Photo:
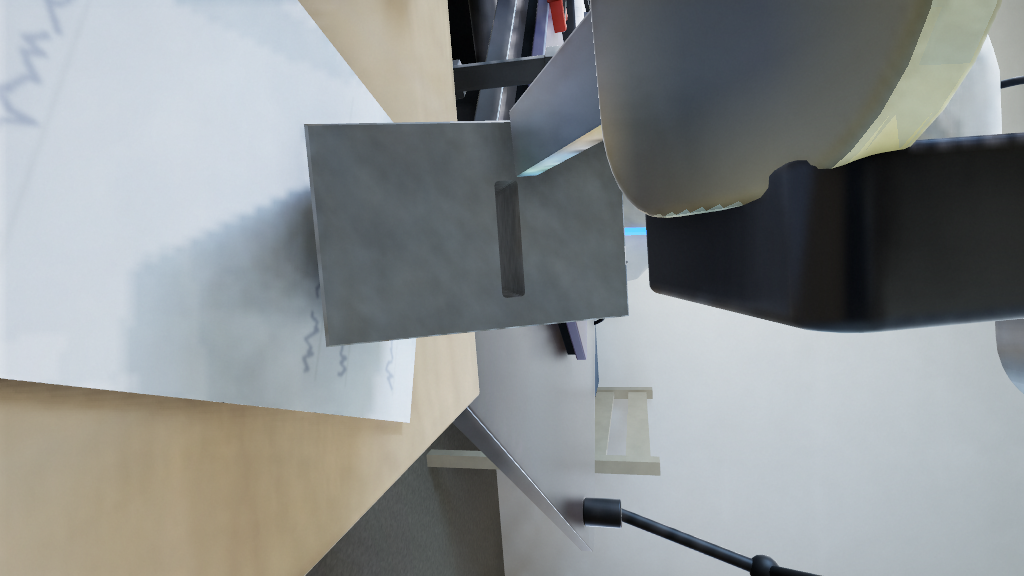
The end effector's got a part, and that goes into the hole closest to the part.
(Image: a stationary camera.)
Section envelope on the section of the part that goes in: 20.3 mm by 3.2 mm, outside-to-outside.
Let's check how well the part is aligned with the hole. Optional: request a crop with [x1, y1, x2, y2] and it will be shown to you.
[310, 0, 800, 490]
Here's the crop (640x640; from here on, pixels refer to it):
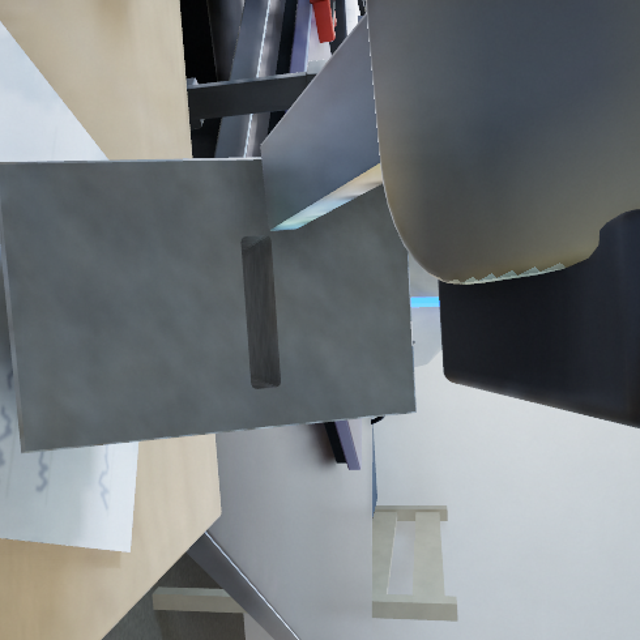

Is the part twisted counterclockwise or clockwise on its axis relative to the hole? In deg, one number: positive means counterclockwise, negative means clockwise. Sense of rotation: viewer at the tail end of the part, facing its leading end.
2

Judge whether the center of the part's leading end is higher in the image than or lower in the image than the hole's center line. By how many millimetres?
12 mm higher

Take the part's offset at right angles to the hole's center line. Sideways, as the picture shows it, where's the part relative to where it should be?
Too far left

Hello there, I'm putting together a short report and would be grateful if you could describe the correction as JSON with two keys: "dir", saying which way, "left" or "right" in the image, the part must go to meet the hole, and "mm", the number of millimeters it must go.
{"dir": "right", "mm": 4}

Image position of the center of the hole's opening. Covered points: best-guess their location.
[261, 312]

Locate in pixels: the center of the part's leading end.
[279, 187]

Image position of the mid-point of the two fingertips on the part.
[500, 4]

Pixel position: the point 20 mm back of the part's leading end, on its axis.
[346, 128]

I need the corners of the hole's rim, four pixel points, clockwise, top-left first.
[240, 236], [270, 235], [281, 386], [251, 389]

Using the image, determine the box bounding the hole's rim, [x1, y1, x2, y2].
[240, 235, 281, 389]

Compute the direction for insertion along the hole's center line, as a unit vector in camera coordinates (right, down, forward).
[-0.21, -0.06, 0.98]

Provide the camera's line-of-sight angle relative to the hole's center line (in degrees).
12

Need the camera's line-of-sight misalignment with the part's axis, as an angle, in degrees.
18

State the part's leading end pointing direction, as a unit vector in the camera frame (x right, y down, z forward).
[-0.21, -0.07, 0.97]

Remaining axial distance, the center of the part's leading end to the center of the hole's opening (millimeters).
Unclear from nearly end-on: about 20 to 31 mm. A side view would settle it.

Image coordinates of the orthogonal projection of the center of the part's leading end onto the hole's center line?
[315, 305]

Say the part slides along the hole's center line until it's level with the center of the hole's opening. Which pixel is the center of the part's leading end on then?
[234, 228]

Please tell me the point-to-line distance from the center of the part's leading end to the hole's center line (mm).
12
